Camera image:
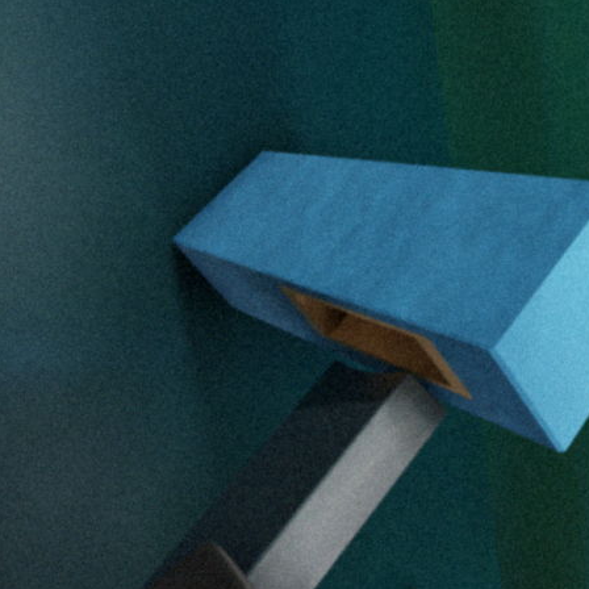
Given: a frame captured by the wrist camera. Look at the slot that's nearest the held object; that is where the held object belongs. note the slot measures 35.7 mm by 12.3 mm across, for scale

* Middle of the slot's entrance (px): (365, 336)
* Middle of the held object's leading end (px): (387, 382)
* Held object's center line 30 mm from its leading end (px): (274, 521)
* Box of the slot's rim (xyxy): [291, 292, 452, 388]
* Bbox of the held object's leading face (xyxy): [335, 358, 450, 411]
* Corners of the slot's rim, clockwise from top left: (291, 292), (414, 337), (452, 388), (327, 335)
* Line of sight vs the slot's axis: 75°
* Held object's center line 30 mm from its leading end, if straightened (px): (275, 522)
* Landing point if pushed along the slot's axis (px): (391, 377)
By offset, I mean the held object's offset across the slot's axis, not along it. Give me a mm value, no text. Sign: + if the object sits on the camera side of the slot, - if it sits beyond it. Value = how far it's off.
-10.5
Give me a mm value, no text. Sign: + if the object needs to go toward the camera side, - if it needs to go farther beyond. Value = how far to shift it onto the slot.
10.5
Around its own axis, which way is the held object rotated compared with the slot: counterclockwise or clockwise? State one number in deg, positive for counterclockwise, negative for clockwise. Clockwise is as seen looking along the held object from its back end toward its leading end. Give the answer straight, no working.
18
